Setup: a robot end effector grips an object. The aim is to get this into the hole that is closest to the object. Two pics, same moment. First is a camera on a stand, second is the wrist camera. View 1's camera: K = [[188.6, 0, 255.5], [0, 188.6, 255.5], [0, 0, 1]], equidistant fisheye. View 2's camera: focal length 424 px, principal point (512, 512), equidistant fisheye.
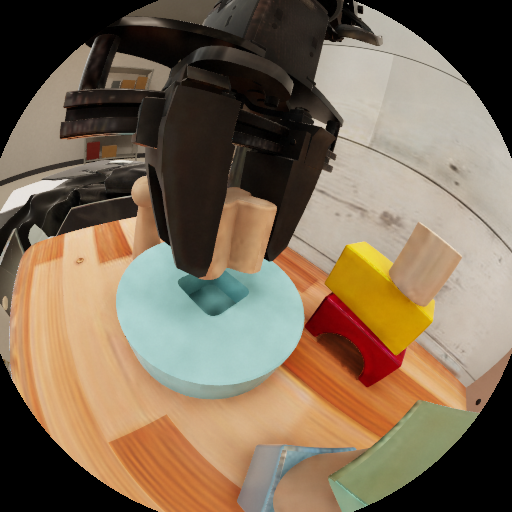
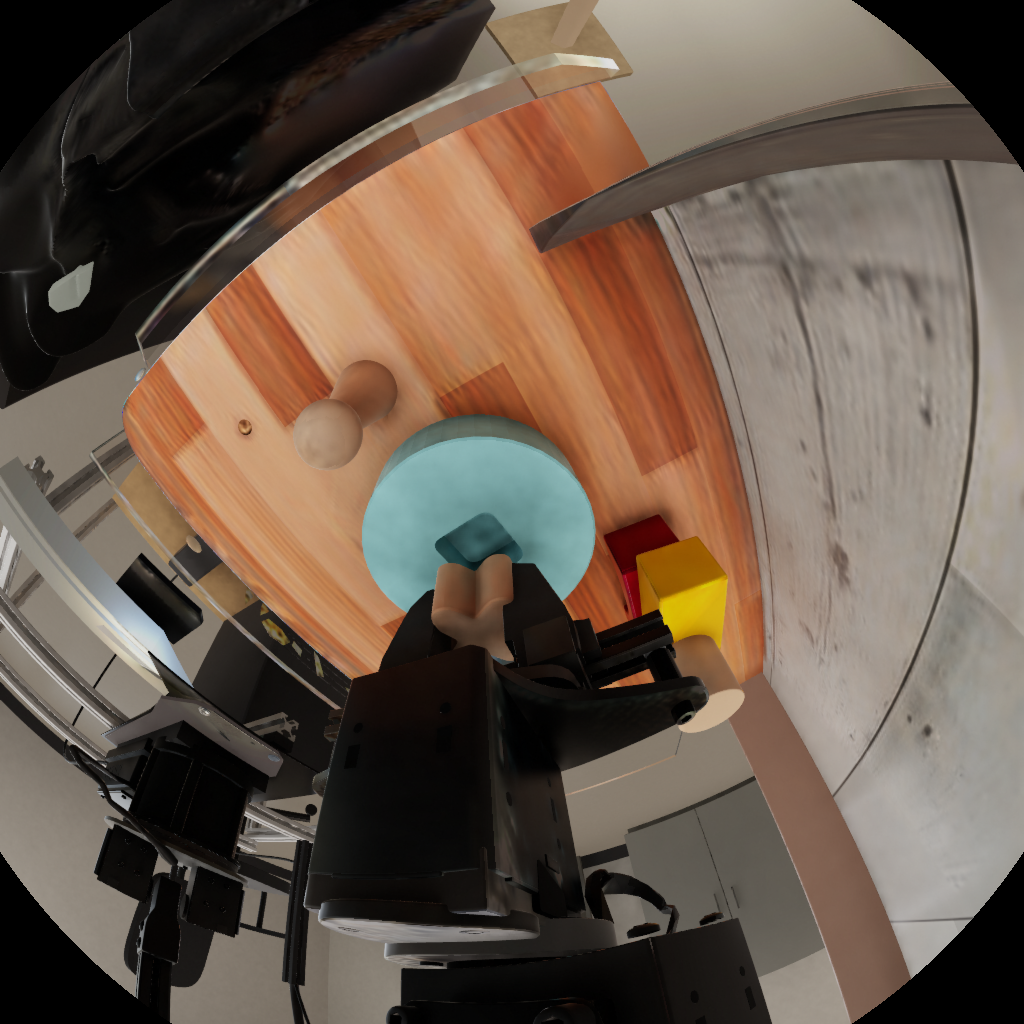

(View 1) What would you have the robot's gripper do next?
Swing the object's back end 3° right and 4° towards the camera, pivoting on its leading end. Roll it 23° counterclockwise, as seen from its back end. Shift the object 2.8 mm away from the camera. Then push it straight in.

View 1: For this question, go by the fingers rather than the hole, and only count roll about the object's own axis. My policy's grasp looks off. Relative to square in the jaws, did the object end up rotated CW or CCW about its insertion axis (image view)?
CW

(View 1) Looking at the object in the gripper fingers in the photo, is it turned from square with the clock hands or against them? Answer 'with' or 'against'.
with
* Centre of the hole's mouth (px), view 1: (213, 286)
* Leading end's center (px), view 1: (220, 256)
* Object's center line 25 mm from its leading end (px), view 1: (229, 193)
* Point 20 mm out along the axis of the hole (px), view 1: (220, 252)
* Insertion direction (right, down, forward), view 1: [-0.26, 0.80, 0.54]
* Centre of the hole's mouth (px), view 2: (479, 550)
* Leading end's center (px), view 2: (480, 589)
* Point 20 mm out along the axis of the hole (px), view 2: (481, 583)
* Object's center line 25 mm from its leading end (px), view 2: (481, 637)
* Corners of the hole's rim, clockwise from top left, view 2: (430, 544), (487, 507), (527, 555), (472, 587)
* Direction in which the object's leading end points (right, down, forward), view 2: [-0.07, -0.43, 0.90]
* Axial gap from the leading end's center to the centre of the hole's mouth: 19.8 mm
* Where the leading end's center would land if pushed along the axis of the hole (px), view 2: (478, 556)
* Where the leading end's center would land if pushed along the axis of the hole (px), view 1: (213, 291)

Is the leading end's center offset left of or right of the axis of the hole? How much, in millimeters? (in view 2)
Left, 0.5 mm
